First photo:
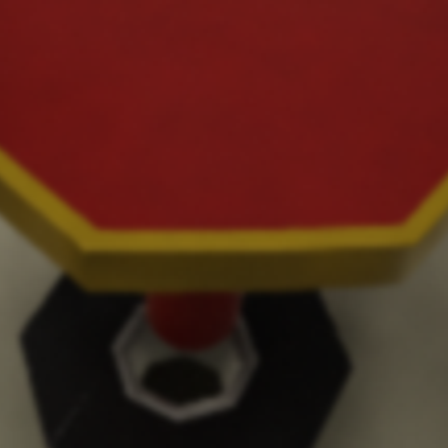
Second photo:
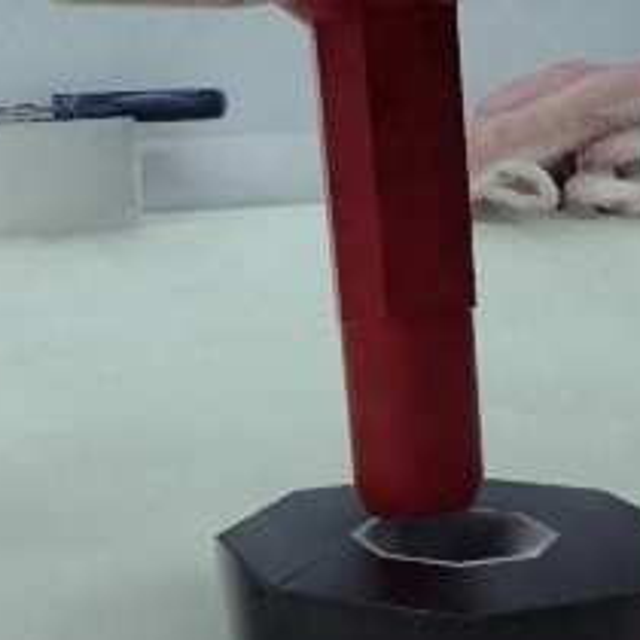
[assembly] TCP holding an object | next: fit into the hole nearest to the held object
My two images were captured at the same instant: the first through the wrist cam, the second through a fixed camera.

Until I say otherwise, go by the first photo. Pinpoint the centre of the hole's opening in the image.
(185, 354)
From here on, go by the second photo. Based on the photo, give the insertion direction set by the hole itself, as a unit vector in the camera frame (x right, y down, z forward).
[0.03, 0.93, 0.37]
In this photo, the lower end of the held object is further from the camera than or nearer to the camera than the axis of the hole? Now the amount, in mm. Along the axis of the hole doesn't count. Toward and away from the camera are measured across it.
Further, 3.3 mm
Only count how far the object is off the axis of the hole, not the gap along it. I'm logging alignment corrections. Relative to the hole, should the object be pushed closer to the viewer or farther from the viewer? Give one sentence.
It should be pushed closer to the viewer.
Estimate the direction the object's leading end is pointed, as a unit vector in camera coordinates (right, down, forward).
[0.12, 0.96, 0.27]
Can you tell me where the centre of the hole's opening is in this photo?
(453, 534)
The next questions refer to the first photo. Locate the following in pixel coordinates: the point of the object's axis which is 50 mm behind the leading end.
(219, 67)
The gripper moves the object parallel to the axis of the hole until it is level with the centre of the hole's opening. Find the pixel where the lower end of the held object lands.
(190, 325)
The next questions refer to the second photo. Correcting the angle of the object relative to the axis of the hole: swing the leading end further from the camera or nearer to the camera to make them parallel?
Further
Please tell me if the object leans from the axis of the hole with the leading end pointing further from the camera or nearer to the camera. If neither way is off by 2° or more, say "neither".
Nearer
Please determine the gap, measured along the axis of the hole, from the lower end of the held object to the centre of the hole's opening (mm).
1.5 mm
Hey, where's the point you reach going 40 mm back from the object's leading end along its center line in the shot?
(387, 88)
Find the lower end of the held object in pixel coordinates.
(421, 509)
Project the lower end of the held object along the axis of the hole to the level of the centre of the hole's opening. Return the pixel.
(420, 524)
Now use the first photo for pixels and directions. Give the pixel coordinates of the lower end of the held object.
(191, 321)
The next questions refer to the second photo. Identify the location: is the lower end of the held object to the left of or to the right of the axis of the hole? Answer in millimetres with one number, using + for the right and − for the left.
-3.2
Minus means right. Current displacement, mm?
3.2 mm
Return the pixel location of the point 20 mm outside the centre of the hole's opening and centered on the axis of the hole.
(460, 329)
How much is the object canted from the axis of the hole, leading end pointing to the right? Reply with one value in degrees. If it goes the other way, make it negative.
6
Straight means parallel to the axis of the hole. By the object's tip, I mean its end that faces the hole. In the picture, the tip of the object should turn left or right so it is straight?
left
